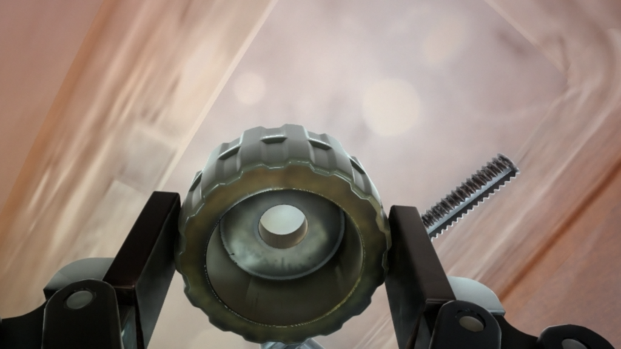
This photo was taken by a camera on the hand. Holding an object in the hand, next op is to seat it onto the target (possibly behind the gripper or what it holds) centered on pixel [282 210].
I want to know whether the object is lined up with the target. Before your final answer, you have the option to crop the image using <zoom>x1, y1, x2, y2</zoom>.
<zoom>110, 19, 440, 349</zoom>
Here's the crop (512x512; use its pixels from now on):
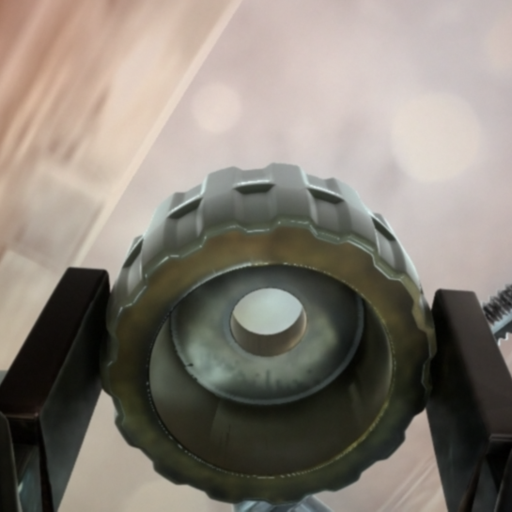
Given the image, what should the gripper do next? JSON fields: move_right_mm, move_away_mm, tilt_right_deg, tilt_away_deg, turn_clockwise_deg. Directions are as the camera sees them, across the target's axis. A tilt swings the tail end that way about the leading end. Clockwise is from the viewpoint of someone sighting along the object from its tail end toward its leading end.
{"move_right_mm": 0.1, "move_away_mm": 0.5, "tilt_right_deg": -1, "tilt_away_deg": 3, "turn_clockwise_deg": 0}
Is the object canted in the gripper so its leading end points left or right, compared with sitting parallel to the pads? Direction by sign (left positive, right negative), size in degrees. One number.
4
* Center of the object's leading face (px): x=267, y=301
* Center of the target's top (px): x=267, y=296
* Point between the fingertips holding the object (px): x=276, y=308
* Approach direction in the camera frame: [-0.08, -0.40, 0.91]
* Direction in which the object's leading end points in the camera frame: [-0.10, -0.35, 0.93]
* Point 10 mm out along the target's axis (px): x=268, y=320
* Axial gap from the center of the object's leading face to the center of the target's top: 3.0 mm
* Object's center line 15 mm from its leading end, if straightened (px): x=268, y=339
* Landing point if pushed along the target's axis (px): x=266, y=294
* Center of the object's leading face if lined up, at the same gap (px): x=267, y=303
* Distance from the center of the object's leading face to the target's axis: 0.5 mm
